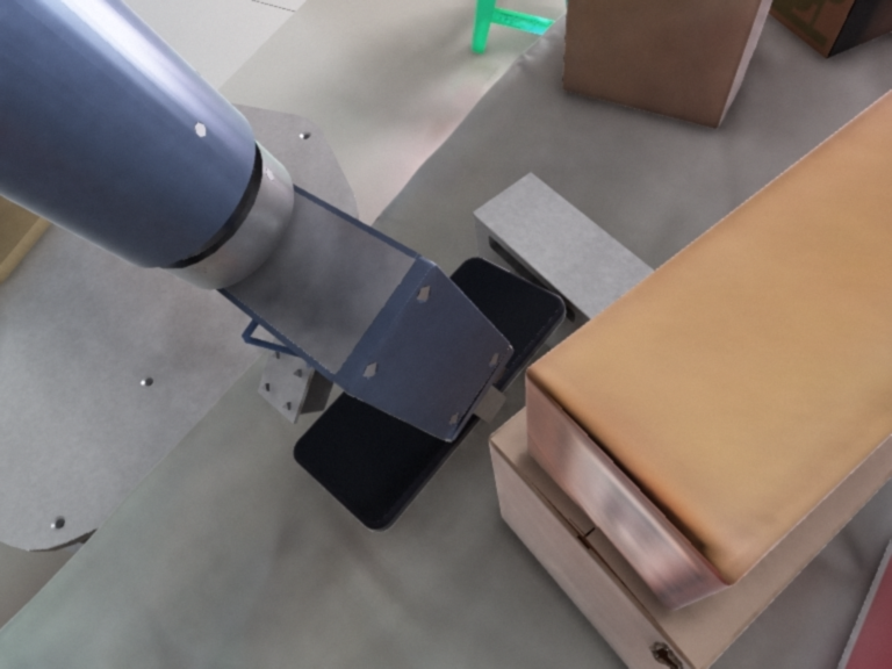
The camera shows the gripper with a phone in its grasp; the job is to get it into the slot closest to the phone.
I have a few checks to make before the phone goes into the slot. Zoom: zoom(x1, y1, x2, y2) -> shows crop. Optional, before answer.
zoom(180, 70, 710, 600)
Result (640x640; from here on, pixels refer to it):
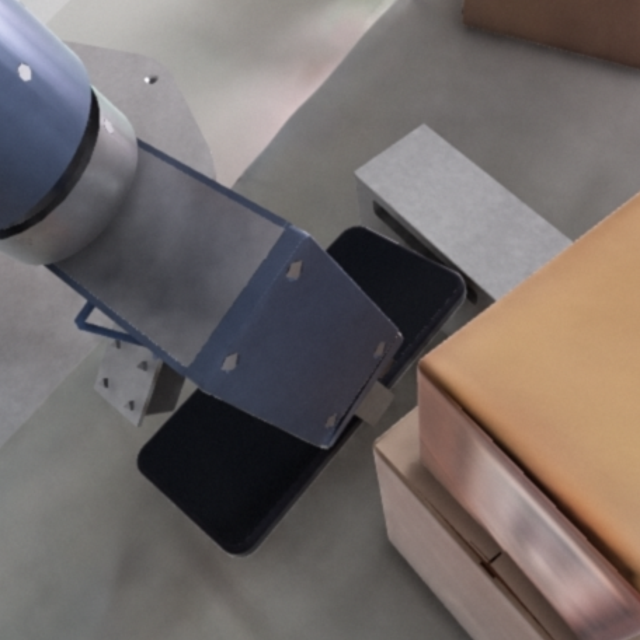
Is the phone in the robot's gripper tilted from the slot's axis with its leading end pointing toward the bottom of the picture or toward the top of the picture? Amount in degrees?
up, 11°
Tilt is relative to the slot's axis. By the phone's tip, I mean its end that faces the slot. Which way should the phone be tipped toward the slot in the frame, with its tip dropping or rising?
dropping
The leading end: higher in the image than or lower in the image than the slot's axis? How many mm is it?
higher, 3 mm
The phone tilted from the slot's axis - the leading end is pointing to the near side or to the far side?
far side
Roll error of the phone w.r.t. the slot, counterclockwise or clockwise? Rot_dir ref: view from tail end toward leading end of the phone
counterclockwise
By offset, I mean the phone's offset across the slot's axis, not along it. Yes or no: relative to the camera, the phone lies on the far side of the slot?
No
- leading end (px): (411, 253)
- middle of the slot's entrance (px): (422, 250)
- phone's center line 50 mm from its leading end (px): (349, 323)
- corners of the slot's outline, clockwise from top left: (372, 198), (478, 293), (476, 307), (373, 213)
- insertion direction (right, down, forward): [0.78, -0.58, 0.22]
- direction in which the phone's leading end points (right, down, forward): [0.64, -0.71, 0.28]
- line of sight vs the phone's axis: 65°
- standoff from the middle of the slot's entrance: 7 mm
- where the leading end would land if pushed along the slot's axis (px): (422, 244)
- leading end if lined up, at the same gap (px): (411, 258)
